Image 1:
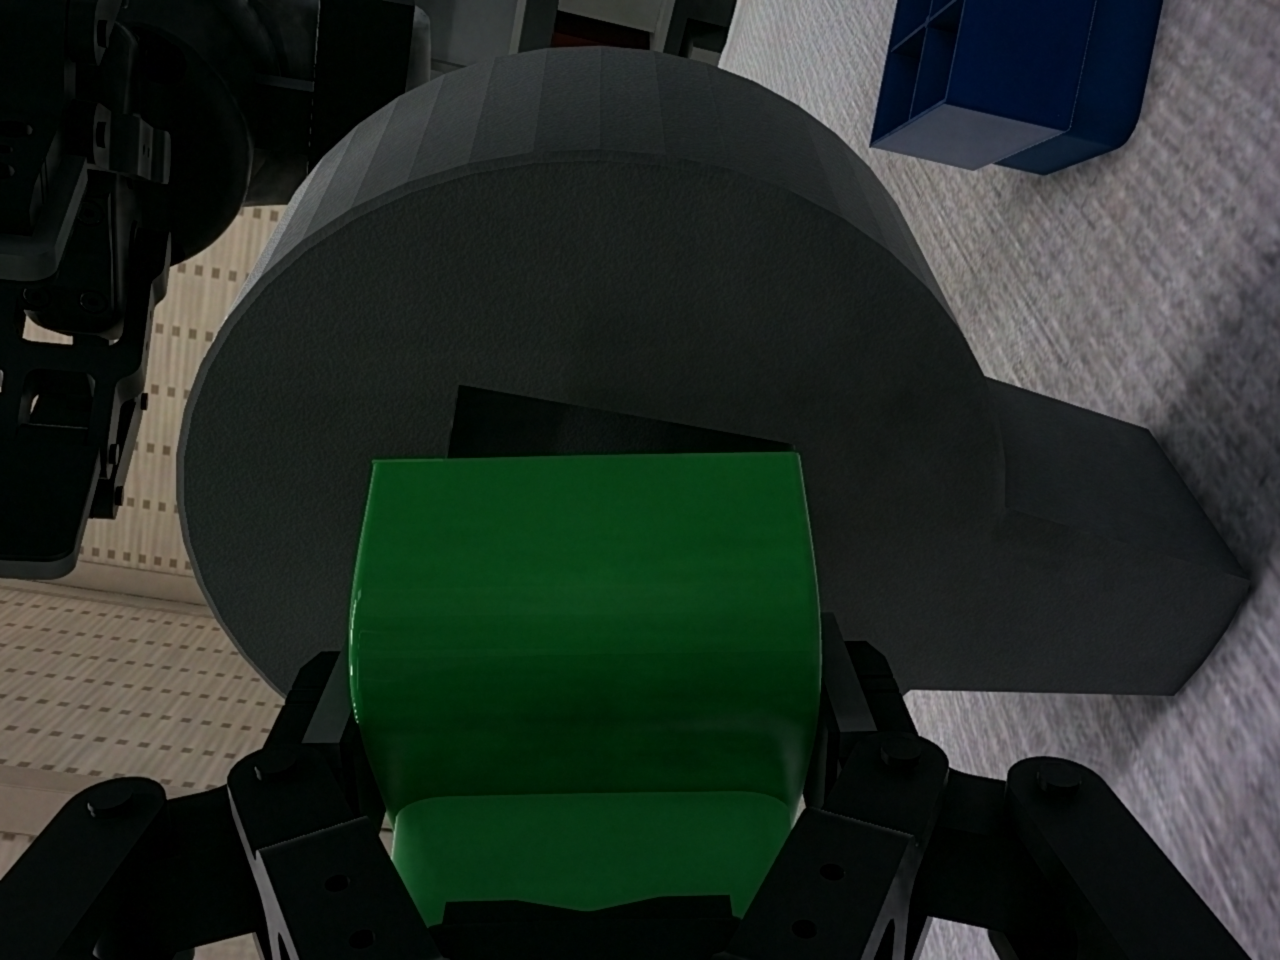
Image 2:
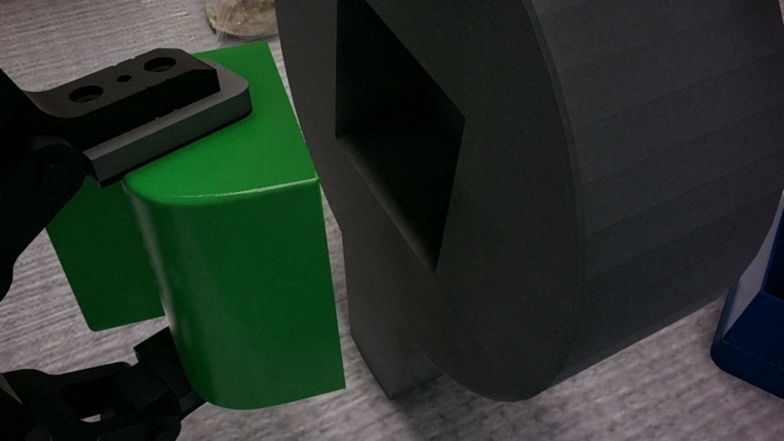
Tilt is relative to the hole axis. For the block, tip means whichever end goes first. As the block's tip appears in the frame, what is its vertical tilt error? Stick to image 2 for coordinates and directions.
Tip tilted down

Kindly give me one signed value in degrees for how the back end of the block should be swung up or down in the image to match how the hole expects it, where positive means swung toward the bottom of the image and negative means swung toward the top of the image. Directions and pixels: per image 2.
+8°

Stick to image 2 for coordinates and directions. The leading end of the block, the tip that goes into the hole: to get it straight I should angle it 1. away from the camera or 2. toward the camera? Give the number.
1

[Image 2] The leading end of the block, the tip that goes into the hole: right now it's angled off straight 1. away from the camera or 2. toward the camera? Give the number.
2

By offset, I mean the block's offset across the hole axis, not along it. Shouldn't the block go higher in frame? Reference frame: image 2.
Yes

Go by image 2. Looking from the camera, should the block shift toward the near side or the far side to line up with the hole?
Far side

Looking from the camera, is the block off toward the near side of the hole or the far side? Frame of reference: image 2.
Near side
